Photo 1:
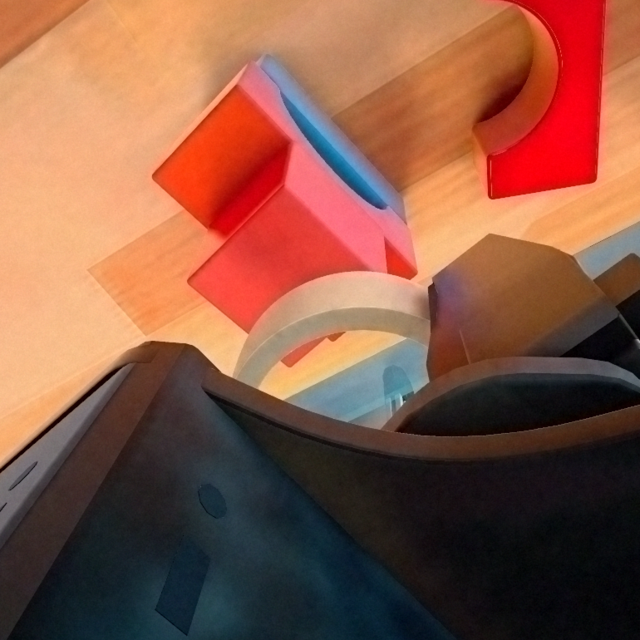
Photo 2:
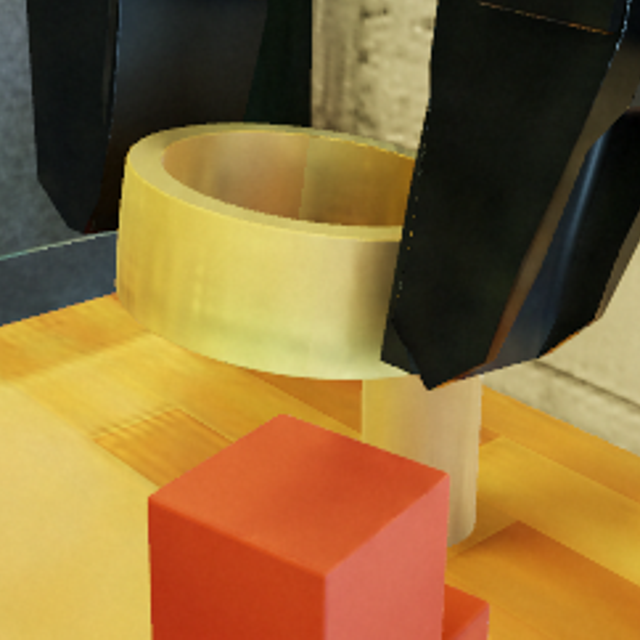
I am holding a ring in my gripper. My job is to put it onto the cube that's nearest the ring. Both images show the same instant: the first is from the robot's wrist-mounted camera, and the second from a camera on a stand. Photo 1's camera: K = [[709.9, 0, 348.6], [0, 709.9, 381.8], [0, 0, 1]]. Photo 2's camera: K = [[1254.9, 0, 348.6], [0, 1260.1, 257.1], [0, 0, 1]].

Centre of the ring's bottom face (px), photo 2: (298, 300)
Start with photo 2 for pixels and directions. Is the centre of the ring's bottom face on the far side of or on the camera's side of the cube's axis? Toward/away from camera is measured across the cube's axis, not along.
Camera's side
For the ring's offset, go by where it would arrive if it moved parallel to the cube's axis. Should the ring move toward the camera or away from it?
away
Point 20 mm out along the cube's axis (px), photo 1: (279, 337)
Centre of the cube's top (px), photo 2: (301, 482)
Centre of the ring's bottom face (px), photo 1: (359, 388)
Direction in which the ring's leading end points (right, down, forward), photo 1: [0.00, -0.46, 0.89]
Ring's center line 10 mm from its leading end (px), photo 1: (361, 418)
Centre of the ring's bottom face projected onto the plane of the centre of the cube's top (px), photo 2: (299, 544)
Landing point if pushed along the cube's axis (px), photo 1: (357, 296)
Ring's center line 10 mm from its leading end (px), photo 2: (310, 216)
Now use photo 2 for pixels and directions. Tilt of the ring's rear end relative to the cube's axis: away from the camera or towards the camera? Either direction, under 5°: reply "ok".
ok
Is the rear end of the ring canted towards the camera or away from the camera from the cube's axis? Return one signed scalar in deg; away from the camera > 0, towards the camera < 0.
1
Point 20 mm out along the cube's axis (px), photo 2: (300, 344)
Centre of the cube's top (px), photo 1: (286, 285)
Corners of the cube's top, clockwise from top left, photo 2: (142, 495), (281, 408), (453, 469), (325, 574)
